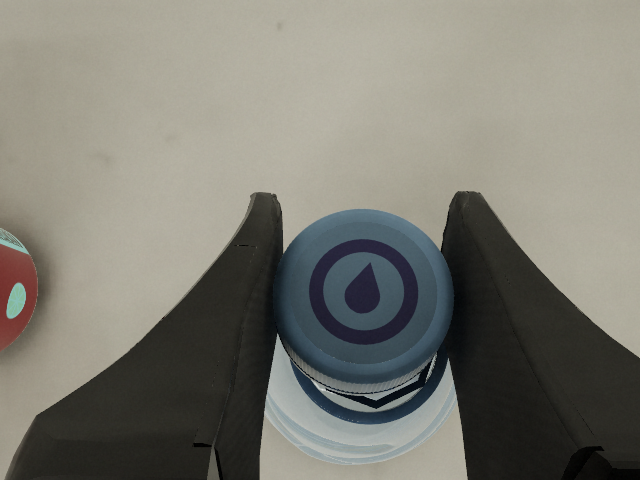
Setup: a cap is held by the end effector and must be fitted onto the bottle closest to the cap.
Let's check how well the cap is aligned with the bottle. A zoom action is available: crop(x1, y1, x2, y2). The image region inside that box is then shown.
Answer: crop(220, 180, 520, 480)
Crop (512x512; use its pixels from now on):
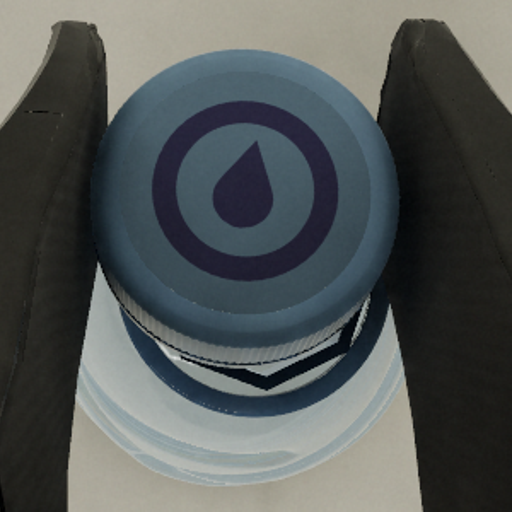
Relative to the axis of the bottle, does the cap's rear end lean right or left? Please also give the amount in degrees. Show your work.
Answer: Leading end at [239, 221]
10 mm back along its center line: [243, 197]
If it were straight, that would be at [243, 212]
The difference has a component of 0.7 px right
At about 10.02 px/mm, that's 0.7 / 10.02 = 0.1 mm
Its rear end leans asin(0.1 / 10) = 1° that way, so its leading end points left
So: 1° right
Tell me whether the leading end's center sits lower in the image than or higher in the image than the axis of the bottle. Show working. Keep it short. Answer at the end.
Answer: Leading end at [239, 221], bottle at [259, 271]
Gap along the axis ≈ 3.2 mm
Pushed straight on, it lands at [237, 223]
Its miss has a component of 47.3 px up in the image
Scale that way ≈ 9.13 px/mm
Offset = 47.3 / 9.13 = 5.2 mm
So: Higher
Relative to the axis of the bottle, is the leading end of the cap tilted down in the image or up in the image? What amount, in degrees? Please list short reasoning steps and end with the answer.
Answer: Leading end at [239, 221]
10 mm back along its center line: [243, 197]
If it were straight, that would be at [243, 212]
The difference has a component of 15.4 px up in the image
At about 10.0 px/mm, that's 15.4 / 10.0 = 1.5 mm
Its rear end leans asin(1.5 / 10) = 9° that way, so its leading end points down in the image
So: 9° down
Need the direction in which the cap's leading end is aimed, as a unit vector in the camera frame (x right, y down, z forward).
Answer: [0.01, 0.33, 0.94]
